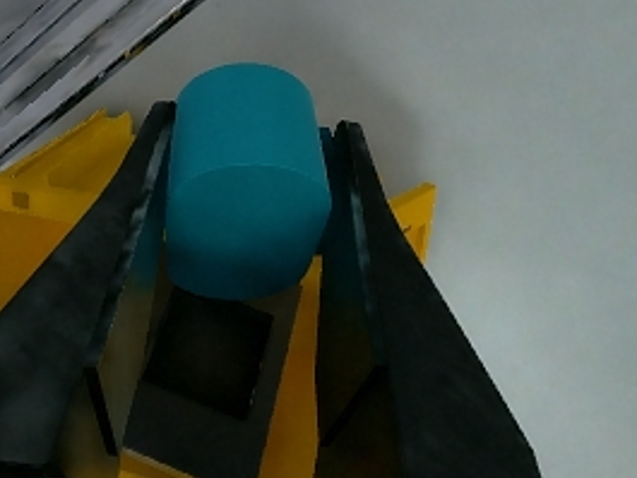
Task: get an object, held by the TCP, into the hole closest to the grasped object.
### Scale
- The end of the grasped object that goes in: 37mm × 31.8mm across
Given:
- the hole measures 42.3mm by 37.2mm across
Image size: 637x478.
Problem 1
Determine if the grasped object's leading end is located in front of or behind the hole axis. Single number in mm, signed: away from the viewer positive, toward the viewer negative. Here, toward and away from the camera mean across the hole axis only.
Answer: +10.0

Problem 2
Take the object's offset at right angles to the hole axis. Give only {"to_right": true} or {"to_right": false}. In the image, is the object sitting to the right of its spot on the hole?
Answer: {"to_right": true}

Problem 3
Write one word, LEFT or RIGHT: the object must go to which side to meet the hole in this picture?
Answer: LEFT

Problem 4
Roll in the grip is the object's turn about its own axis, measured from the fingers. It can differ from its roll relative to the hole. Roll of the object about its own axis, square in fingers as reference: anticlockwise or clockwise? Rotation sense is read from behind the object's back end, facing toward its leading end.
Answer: Anticlockwise

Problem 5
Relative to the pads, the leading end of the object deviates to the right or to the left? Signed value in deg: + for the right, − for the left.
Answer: -1

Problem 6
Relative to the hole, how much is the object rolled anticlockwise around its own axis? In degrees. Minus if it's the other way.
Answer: +19

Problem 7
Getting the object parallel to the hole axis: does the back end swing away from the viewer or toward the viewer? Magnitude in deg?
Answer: Toward, 4°
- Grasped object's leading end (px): (231, 248)
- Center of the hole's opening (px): (208, 345)
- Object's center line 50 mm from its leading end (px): (248, 146)
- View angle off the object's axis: 29°

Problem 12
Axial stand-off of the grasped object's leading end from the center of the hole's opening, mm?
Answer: Can't tell exactly from this far: roughly 45 to 69 mm. A closer look would settle it.
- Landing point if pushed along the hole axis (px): (221, 318)
